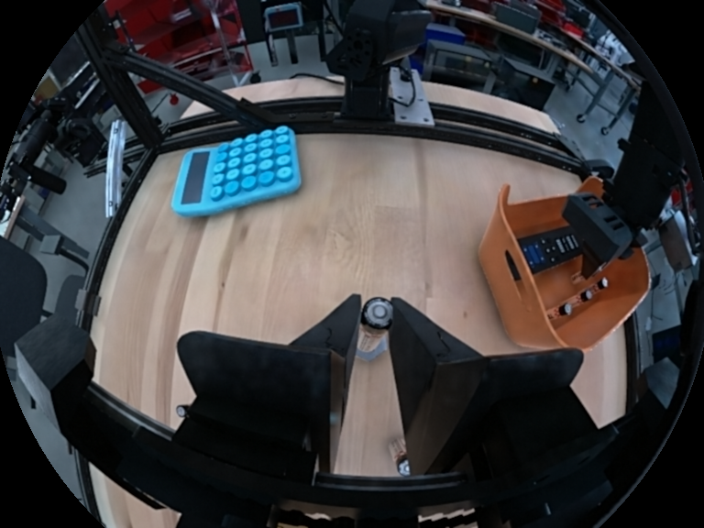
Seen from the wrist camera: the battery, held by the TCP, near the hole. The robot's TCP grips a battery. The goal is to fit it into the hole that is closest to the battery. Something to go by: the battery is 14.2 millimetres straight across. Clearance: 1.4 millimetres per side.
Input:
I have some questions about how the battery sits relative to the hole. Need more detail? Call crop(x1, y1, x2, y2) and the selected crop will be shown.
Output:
crop(320, 290, 420, 390)
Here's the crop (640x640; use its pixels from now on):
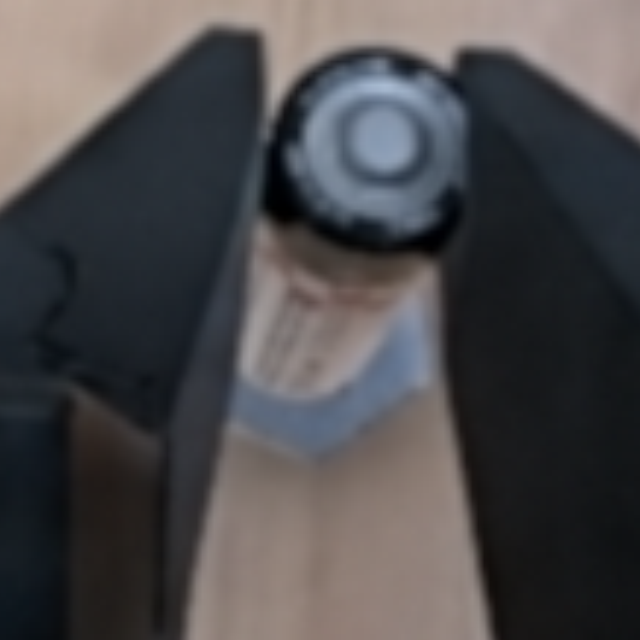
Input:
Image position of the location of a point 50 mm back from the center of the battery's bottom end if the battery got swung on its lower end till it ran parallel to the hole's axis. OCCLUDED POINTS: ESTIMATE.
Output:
[325, 255]
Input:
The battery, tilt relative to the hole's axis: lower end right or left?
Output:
left
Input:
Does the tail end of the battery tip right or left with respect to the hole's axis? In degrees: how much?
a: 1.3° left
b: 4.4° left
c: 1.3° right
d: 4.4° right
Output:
d
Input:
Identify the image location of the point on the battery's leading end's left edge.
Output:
[220, 325]
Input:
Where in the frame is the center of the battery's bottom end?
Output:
[298, 325]
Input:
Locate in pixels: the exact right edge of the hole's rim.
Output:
[383, 321]
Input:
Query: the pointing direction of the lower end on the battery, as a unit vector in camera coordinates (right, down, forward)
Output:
[-0.05, 0.52, 0.85]
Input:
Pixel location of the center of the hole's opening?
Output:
[304, 323]
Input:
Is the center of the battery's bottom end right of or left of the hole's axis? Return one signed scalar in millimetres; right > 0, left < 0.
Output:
-1.6
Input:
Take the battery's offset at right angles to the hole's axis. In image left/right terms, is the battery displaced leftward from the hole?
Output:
Yes
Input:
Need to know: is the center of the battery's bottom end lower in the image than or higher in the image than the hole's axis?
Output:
lower
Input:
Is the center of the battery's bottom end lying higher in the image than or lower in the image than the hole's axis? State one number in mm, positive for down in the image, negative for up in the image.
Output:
2.4
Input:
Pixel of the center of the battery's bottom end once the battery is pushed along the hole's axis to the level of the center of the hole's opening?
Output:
[290, 345]
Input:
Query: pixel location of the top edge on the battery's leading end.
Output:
[295, 252]
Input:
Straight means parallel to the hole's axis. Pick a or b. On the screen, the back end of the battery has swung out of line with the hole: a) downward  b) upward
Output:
b
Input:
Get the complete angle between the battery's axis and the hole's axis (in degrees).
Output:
9.6°
